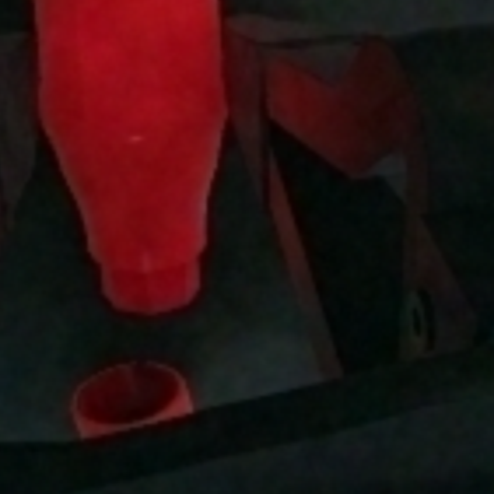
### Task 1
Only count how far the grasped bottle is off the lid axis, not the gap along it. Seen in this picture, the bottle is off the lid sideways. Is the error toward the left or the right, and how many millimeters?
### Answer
Toward the right, 8.9 mm
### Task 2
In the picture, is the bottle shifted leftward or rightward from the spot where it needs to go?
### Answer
It's shifted rightward.
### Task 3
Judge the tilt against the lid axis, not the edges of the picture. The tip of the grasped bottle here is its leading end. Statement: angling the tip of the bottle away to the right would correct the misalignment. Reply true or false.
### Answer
true
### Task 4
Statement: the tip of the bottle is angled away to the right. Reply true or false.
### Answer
false
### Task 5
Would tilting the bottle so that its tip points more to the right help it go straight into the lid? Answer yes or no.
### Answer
yes
